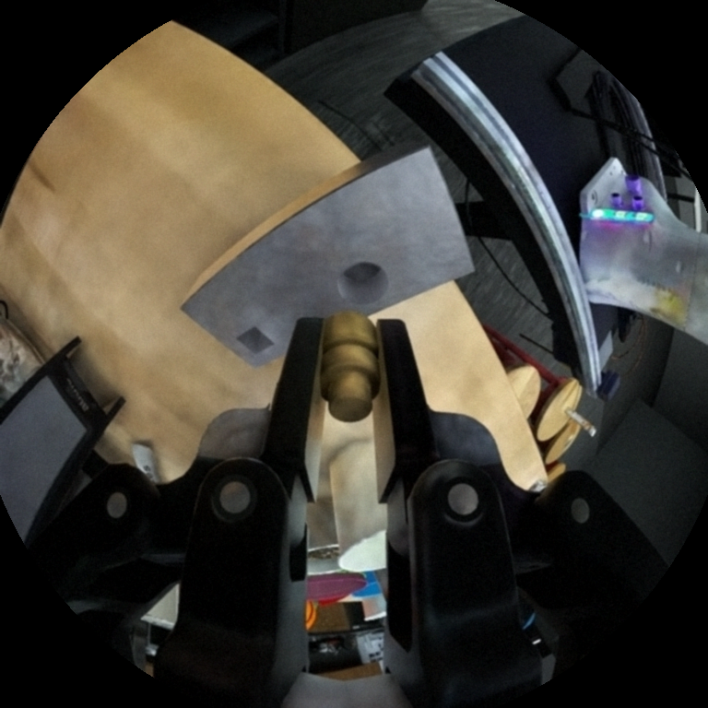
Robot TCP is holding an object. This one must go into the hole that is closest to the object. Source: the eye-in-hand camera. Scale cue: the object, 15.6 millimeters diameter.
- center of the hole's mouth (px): [363, 284]
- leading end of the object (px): [347, 336]
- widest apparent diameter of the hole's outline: 51 px
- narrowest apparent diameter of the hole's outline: 42 px
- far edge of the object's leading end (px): [349, 359]
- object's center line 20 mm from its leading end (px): [349, 393]
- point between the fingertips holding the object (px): [350, 347]
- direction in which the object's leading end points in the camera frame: [-0.04, -0.62, 0.78]
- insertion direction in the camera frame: [-0.04, -0.76, 0.65]
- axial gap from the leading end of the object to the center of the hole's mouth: 20.9 mm
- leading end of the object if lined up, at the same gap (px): [368, 330]
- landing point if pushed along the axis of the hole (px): [345, 289]
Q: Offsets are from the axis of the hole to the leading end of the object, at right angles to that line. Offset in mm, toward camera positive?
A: -1.4 mm
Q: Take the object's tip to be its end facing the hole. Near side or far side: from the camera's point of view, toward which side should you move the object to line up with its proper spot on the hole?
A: Near side
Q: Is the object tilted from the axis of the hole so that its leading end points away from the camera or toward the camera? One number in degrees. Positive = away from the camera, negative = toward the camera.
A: 11
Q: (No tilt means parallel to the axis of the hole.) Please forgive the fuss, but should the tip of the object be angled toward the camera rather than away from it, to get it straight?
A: Yes
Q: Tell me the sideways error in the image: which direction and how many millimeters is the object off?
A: Left, 5.5 mm
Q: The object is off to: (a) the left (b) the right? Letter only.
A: a
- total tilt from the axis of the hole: 11°
